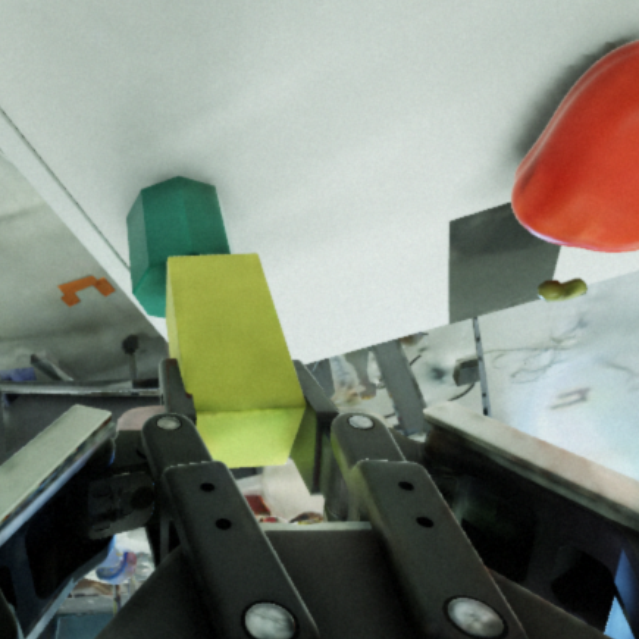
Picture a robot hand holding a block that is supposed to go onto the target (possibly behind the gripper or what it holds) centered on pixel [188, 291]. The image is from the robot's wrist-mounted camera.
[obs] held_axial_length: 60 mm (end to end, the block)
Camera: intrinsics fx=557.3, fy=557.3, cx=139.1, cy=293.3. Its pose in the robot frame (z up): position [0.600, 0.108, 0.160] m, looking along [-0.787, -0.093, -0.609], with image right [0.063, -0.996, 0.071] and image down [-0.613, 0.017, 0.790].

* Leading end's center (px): (209, 286)
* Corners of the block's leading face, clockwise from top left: (167, 255), (258, 251), (247, 314), (165, 318)
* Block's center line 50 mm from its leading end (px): (235, 410)
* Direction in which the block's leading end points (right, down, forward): [-0.05, -0.70, 0.71]
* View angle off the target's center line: 53°
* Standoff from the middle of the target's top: 4 mm
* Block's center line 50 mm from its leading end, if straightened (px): (234, 422)
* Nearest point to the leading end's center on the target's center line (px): (189, 300)
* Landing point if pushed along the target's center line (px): (207, 277)
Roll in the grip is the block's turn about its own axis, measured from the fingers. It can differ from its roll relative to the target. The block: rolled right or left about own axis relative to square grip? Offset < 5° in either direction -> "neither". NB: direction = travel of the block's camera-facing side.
neither
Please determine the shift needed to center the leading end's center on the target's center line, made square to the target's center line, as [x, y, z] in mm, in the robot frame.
[-7.5, 5.8, 0.0]
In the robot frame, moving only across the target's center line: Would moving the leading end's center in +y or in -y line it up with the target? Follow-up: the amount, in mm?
+y, 6 mm
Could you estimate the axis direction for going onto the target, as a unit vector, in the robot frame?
[0.00, 0.00, -1.00]
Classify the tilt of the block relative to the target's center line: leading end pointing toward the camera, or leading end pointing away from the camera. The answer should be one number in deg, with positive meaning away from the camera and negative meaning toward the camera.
+8
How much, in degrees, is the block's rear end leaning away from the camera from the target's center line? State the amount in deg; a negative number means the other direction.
-8
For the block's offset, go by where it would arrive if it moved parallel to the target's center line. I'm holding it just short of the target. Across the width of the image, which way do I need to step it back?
To the left.
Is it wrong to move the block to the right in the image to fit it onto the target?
Yes
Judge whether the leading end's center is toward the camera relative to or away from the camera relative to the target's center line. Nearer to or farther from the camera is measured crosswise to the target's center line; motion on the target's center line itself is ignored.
Toward
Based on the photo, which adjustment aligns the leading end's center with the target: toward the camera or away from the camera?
Away
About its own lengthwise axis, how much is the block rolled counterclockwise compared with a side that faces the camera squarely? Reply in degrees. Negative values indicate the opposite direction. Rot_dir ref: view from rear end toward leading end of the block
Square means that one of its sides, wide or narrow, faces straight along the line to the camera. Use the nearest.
-13
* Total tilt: 8°
